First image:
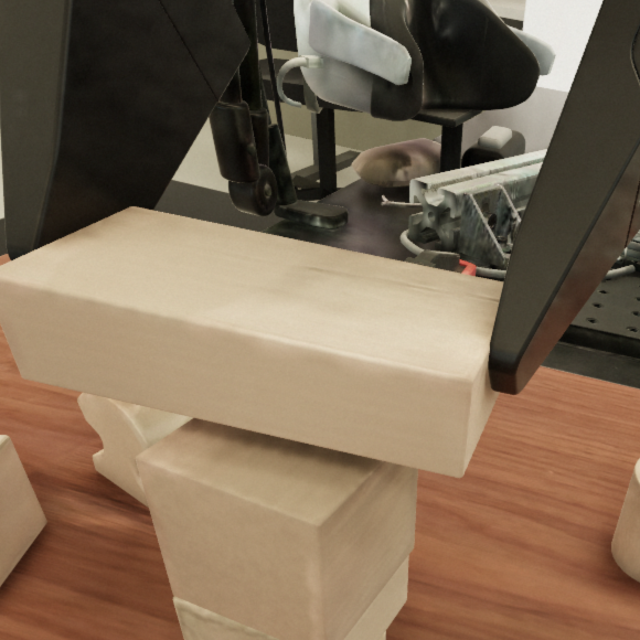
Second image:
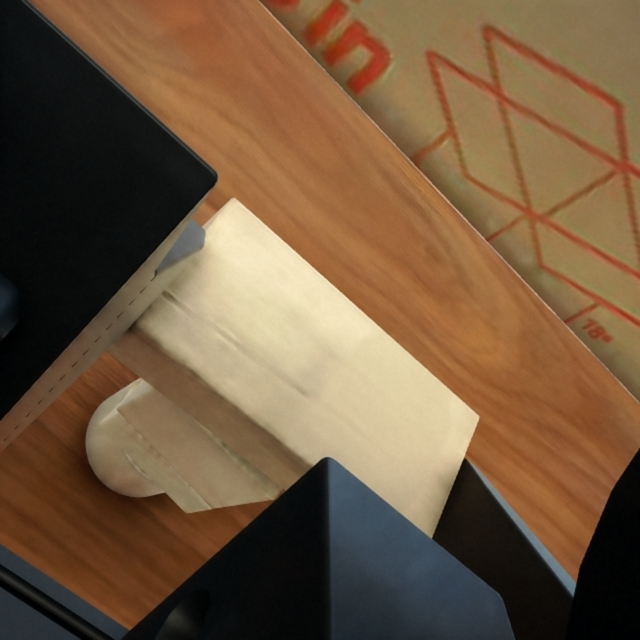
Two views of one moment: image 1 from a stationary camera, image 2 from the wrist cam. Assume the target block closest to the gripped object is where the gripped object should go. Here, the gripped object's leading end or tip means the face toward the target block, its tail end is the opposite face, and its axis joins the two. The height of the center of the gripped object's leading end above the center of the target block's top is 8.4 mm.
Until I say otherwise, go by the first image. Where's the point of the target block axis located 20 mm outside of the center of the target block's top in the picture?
(276, 308)

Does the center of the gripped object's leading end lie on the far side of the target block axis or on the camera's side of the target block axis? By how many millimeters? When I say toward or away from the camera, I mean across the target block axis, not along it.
3.0 mm to the far side

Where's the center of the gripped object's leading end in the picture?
(286, 375)

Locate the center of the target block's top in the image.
(289, 436)

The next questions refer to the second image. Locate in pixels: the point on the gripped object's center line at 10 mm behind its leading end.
(316, 382)

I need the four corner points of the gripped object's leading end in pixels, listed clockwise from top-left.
(198, 229), (431, 430), (374, 560), (103, 350)

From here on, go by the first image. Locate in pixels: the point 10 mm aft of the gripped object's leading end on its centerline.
(279, 310)

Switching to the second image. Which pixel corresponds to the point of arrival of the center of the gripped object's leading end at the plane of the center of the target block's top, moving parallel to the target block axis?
(264, 403)

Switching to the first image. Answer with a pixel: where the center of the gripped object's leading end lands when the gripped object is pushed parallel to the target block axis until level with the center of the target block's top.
(291, 425)

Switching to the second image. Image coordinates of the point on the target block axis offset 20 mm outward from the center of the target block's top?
(323, 364)

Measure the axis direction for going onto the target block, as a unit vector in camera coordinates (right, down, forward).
[-0.53, 0.27, 0.81]

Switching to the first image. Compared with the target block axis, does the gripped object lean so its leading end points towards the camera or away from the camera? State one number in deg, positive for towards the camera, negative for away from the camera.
-1

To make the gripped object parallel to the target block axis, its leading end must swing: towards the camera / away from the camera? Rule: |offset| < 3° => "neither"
neither

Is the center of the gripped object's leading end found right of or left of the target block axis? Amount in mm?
0.4 mm right

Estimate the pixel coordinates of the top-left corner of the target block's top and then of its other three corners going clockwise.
(130, 457), (262, 368), (424, 418), (325, 526)

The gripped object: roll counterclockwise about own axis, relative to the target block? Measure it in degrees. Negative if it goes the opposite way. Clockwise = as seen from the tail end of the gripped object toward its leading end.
8

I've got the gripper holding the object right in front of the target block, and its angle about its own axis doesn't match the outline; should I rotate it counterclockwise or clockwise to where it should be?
Rotate it 8° clockwise.

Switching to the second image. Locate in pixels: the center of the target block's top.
(267, 388)

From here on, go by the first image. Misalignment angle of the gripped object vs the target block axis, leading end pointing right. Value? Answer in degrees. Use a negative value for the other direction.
1

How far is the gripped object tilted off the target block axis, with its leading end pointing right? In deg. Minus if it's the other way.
1

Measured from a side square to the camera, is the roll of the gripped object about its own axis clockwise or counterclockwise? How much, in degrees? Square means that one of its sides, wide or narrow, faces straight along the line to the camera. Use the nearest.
29° clockwise

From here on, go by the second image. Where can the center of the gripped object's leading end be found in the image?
(286, 394)

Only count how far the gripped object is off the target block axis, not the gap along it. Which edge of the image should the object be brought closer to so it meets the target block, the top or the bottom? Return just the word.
top

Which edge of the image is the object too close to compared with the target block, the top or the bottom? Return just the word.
bottom
